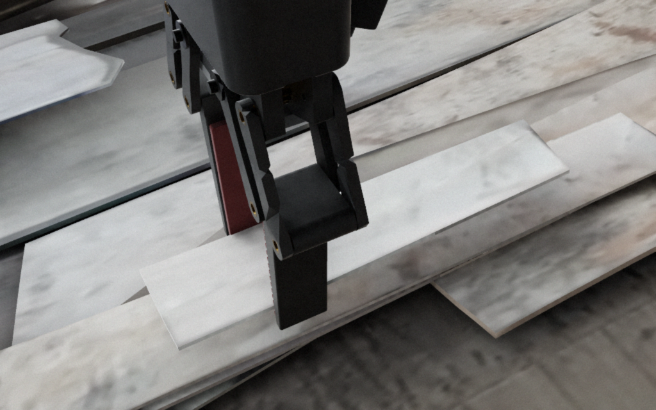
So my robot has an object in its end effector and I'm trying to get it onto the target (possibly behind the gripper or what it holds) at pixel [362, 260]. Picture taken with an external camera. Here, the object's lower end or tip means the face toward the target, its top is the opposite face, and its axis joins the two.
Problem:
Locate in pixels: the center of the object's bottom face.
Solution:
[377, 218]
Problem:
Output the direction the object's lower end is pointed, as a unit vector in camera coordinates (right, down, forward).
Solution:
[0.11, 0.75, 0.65]
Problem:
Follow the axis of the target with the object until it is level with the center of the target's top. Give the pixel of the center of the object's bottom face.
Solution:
[381, 250]
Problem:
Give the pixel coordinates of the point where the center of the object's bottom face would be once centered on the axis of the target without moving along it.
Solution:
[357, 229]
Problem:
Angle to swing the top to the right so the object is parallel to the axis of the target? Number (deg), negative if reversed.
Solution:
-1
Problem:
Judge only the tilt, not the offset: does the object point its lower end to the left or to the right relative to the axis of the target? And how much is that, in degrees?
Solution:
1 deg left
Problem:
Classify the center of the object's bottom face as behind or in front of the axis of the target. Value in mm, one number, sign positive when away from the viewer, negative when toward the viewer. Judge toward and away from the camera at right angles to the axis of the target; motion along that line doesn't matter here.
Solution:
+5.6
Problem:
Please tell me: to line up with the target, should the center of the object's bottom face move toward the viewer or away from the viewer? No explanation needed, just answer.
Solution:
toward
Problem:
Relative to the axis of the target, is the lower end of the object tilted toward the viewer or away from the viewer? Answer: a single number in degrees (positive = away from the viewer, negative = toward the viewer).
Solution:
-1
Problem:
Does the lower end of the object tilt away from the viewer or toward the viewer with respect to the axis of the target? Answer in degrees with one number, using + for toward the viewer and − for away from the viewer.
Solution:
+1
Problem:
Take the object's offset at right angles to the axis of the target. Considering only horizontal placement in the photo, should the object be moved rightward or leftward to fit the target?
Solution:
It should be moved leftward.
